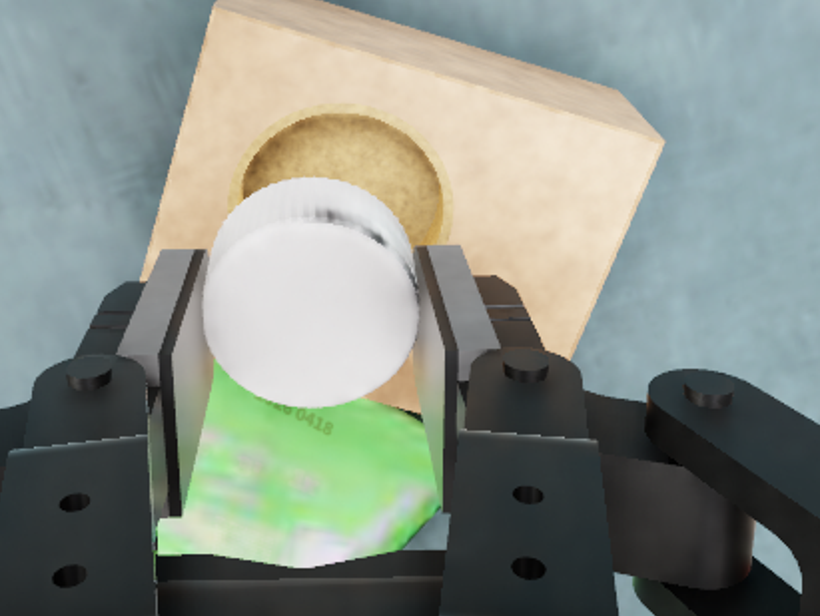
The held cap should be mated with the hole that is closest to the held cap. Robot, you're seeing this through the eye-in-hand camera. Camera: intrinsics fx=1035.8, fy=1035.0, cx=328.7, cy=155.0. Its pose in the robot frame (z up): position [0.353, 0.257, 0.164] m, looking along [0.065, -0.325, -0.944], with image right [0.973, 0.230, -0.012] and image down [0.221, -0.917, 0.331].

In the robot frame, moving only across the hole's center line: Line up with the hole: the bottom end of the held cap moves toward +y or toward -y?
-y
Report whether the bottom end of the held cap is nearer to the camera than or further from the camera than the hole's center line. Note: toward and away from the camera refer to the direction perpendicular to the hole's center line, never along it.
Nearer
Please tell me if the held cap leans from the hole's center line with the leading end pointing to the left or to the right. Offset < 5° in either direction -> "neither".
neither
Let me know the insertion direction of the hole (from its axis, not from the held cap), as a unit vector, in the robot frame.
[0.00, 0.00, -1.00]
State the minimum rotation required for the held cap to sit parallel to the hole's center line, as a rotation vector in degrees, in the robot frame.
[-3, -2, 0]
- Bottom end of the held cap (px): (312, 266)
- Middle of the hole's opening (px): (340, 211)
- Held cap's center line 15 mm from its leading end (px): (311, 316)
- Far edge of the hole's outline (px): (337, 303)
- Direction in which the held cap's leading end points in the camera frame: [-0.01, -0.39, 0.92]
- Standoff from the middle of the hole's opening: 26.7 mm
